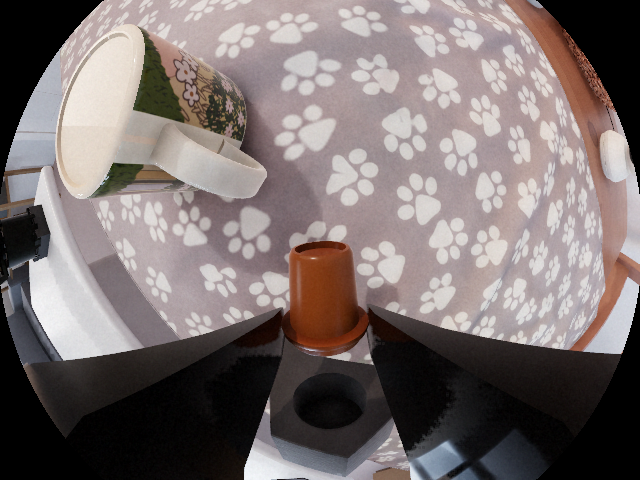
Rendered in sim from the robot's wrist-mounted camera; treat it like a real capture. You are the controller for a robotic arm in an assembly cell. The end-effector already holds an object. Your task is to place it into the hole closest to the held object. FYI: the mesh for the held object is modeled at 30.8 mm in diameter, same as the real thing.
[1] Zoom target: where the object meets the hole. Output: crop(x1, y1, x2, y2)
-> crop(250, 210, 510, 470)
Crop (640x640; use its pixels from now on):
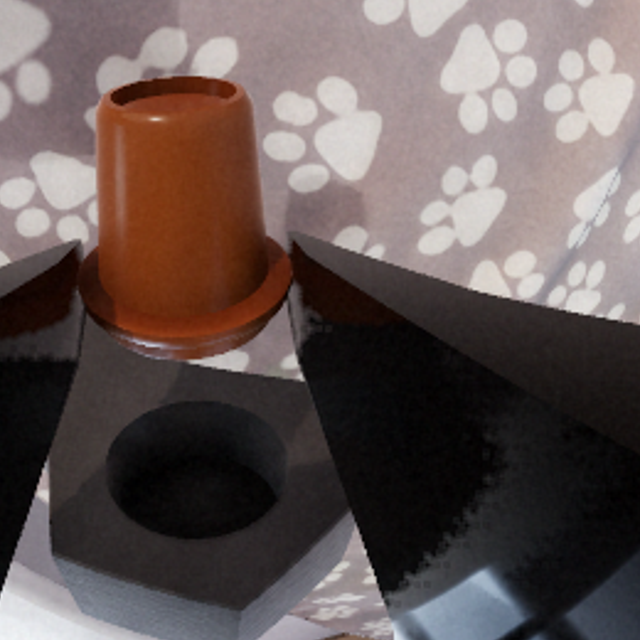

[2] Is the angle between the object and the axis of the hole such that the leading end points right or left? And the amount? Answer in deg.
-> 0 degrees

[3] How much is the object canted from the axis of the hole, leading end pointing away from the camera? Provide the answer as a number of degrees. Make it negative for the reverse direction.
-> -1

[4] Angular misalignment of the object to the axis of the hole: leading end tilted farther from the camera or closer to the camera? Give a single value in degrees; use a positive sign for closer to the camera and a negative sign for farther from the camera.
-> 1

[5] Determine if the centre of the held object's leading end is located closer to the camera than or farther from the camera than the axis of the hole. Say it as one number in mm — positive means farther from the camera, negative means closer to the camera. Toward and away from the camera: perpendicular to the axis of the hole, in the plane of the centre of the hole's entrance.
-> 5
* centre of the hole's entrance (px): (196,463)
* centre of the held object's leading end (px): (186,303)
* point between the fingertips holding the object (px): (184,253)
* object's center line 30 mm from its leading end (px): (174,110)
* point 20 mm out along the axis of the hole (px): (193,392)
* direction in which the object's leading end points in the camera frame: [0.06, 0.97, 0.22]
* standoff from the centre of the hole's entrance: 34 mm
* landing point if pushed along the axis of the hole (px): (193,442)
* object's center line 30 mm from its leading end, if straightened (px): (176,111)
